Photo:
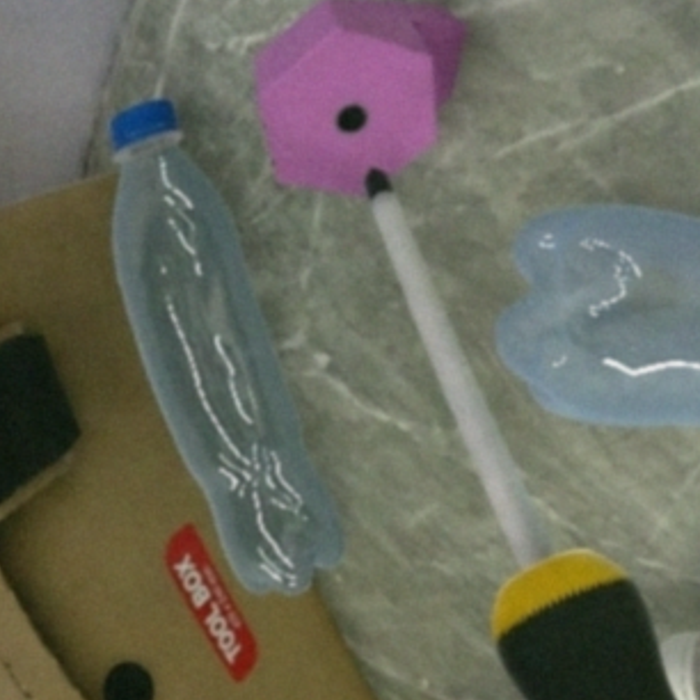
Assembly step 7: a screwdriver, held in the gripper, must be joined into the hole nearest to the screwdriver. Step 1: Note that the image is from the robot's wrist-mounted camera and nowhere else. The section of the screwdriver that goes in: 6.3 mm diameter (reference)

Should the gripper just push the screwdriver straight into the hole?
Not yet. Tilt the screwdriver's back end 5° towards the camera, pivoting on its leading end. Move the screwdriver 2.0 mm towards the camera. Then guide it straight in.
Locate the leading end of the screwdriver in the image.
[372, 170]
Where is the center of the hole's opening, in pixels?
[351, 119]
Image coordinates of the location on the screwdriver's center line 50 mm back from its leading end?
[436, 331]
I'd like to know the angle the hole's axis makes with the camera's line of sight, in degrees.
28°
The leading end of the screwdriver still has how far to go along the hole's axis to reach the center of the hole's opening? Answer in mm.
23.8 mm
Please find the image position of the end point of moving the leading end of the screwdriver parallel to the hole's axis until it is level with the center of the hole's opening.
[355, 124]
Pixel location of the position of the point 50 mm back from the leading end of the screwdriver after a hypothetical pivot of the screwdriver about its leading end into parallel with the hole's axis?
[428, 315]
